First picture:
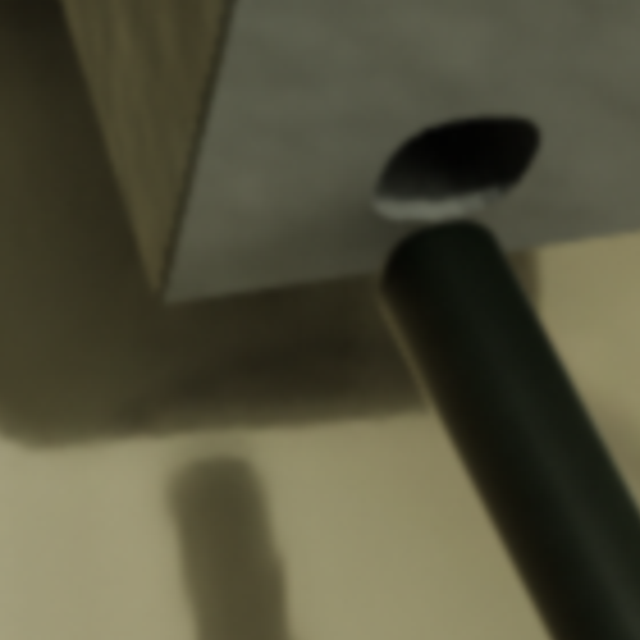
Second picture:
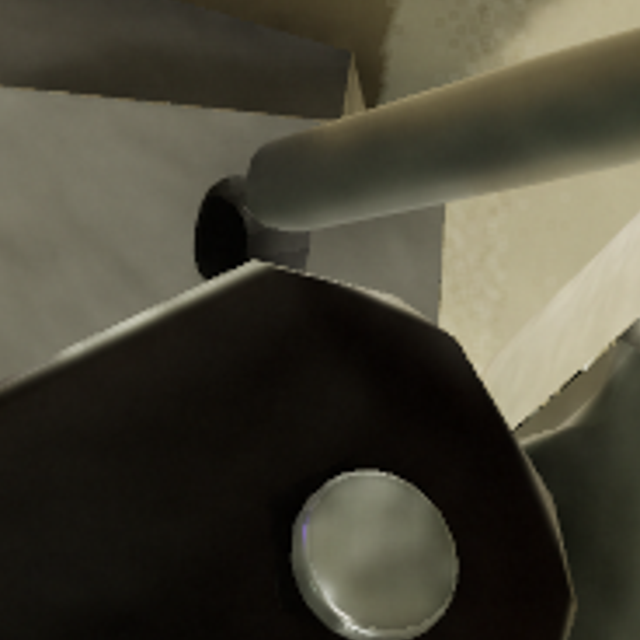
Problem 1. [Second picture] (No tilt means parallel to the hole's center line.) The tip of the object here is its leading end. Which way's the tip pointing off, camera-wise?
Away from the camera.
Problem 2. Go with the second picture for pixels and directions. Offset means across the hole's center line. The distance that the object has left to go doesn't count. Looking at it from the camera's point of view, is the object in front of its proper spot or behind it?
behind
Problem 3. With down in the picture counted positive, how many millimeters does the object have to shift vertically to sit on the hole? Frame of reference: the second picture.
4 mm
